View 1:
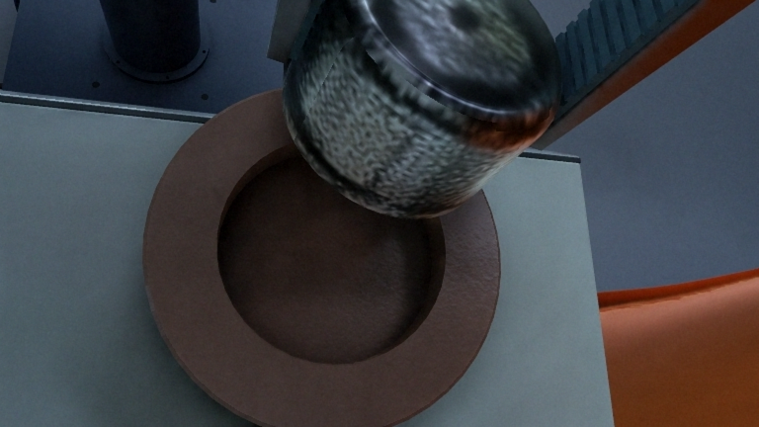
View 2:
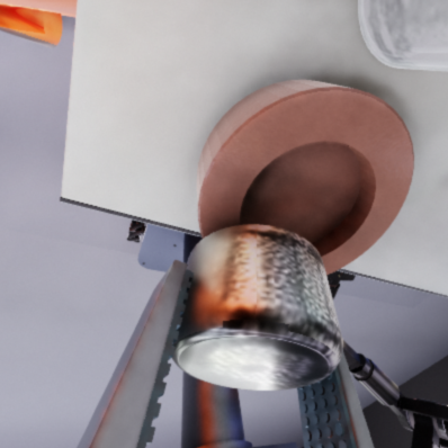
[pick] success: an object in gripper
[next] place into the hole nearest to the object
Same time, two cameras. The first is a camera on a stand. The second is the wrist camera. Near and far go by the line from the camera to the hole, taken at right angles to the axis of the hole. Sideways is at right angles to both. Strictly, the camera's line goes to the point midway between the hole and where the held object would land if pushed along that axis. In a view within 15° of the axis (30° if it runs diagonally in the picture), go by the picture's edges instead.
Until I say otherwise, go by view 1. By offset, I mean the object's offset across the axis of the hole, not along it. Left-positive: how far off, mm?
-13 mm
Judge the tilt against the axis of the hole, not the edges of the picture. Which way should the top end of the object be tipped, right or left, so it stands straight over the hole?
It should be tipped left.
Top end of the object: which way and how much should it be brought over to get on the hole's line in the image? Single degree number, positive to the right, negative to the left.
-9°
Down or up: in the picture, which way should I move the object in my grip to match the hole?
down
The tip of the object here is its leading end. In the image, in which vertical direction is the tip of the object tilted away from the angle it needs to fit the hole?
Down
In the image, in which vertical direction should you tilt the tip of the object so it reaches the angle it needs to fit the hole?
Up
